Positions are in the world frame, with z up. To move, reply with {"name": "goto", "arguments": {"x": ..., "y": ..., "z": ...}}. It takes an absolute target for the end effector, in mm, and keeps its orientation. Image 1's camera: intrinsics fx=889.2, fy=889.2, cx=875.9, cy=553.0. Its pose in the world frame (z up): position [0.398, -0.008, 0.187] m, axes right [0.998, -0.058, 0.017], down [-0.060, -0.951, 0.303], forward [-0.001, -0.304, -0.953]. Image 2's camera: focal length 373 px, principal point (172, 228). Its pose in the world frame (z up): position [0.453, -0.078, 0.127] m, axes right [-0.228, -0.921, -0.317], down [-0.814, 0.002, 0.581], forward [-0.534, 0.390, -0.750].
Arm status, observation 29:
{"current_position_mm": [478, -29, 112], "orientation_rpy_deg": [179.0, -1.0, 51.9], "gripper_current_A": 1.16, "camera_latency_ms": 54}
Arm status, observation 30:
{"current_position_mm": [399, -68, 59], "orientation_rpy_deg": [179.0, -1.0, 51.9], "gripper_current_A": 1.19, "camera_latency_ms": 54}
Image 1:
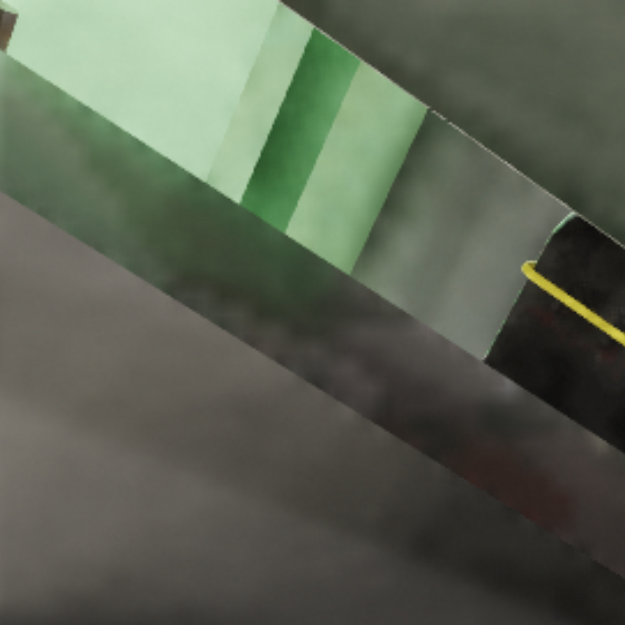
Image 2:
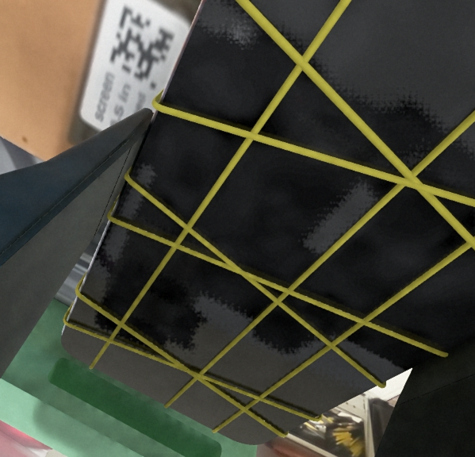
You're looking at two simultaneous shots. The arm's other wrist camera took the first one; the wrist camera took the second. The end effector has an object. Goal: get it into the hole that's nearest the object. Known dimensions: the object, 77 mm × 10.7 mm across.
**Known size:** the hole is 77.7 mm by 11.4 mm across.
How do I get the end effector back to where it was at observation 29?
{"name": "goto", "arguments": {"x": 478, "y": -29, "z": 112}}
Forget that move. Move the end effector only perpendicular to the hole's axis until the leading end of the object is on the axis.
{"name": "goto", "arguments": {"x": 398, "y": -69, "z": 55}}
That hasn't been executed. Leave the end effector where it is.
{"name": "goto", "arguments": {"x": 399, "y": -68, "z": 59}}
